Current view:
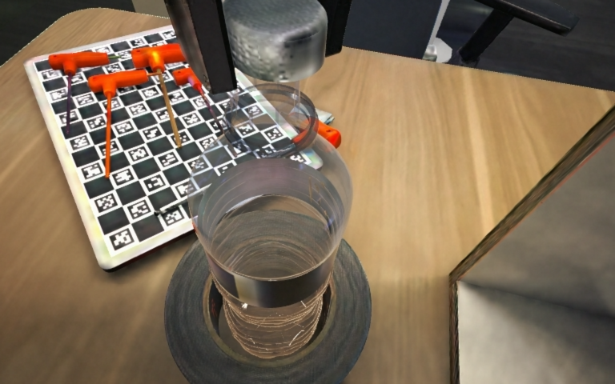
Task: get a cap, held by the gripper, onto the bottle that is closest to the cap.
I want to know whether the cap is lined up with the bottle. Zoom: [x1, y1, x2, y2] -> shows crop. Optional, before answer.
[200, 0, 370, 170]
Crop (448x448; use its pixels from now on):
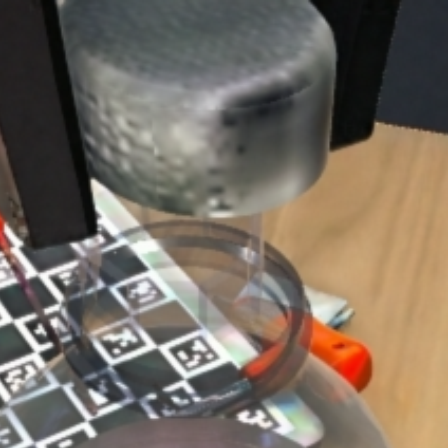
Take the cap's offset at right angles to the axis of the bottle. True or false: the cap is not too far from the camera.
False
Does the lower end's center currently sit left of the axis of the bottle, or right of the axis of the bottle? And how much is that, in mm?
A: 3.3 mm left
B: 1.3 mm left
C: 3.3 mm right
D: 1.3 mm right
C
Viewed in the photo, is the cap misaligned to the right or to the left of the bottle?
Right
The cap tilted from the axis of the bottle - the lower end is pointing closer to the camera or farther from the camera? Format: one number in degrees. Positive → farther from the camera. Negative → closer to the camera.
0.9
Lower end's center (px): (200, 135)
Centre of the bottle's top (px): (170, 228)
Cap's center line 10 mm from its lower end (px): (201, 37)
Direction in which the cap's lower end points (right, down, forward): [-0.09, 0.57, 0.81]
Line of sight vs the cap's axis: 56.9°
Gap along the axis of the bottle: 10.2 mm
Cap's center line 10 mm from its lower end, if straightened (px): (199, 36)
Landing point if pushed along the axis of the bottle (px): (200, 220)
